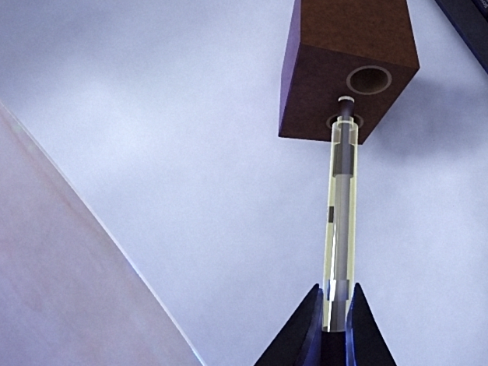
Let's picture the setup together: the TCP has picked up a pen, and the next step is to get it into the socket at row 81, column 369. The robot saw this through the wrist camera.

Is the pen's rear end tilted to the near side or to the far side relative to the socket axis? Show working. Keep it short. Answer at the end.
Leading end at x=346, y=100
50 mm back along its center line: x=340, y=231
If it were straight, that would be at x=354, y=228
The difference has a component of 2.5 px to the far side
At about 0.62 px/mm, that's 2.5 / 0.62 = 4.0 mm
Its rear end leans asin(4.0 / 50) = 5° that way, so its leading end points to the near side
Answer: far side
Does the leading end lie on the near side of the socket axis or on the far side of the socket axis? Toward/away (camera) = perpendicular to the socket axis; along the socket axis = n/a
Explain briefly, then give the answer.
Leading end at x=346, y=100, socket at x=369, y=81
Gap along the axis ≈ 1.4 mm
Pushed straight in, it lands at x=346, y=97
Its miss has a component of 14.4 px to the far side
Scale that way ≈ 1.6 px/mm
Offset = 14.4 / 1.6 = 9.0 mm
Answer: far side
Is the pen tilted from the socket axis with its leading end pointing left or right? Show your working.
Leading end at x=346, y=100
50 mm back along its center line: x=340, y=231
If it were straight, that would be at x=354, y=228
The difference has a component of 14.9 px left
At about 3.07 px/mm, that's 14.9 / 3.07 = 4.9 mm
Its rear end leans asin(4.9 / 50) = 6° that way, so its leading end points right
Answer: right
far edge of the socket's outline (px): x=369, y=92
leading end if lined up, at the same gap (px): x=369, y=84
